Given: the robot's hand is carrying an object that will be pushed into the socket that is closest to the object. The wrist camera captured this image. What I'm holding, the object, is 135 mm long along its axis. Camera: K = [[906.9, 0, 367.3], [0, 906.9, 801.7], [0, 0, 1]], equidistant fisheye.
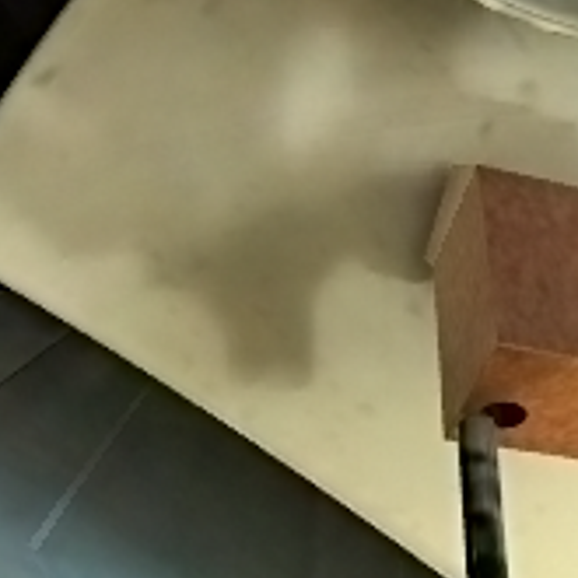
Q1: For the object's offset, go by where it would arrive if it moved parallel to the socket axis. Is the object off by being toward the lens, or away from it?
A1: Toward the lens, 4.2 mm.
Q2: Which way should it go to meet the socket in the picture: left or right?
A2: Right
